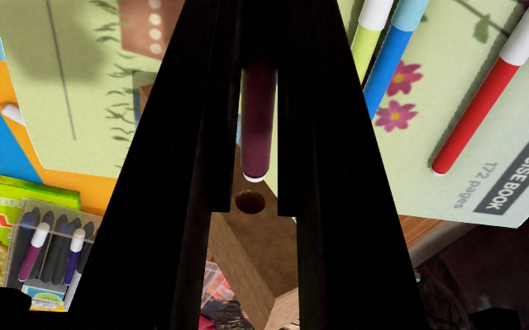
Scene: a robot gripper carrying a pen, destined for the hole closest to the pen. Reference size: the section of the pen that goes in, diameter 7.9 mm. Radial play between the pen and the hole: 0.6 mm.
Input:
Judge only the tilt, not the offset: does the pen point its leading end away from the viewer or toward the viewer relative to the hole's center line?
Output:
Away
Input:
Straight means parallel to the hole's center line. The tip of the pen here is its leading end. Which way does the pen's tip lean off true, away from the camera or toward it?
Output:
Away
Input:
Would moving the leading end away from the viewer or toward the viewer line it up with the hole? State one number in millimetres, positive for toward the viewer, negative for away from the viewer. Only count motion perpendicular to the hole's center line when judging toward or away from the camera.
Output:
0
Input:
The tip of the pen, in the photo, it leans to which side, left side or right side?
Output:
right
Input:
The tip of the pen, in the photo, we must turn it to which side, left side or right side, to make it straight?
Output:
left
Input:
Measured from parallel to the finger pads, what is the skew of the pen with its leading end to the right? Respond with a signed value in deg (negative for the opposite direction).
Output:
0
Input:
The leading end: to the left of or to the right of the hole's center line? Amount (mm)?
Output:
0 mm
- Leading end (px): (254, 176)
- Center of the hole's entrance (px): (250, 201)
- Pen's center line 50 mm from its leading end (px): (261, 22)
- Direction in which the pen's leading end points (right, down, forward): [-0.04, 0.63, 0.78]
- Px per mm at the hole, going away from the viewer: 2.6
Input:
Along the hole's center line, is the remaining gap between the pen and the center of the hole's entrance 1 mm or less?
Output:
No
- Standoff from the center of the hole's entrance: 12 mm
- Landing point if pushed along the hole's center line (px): (248, 202)
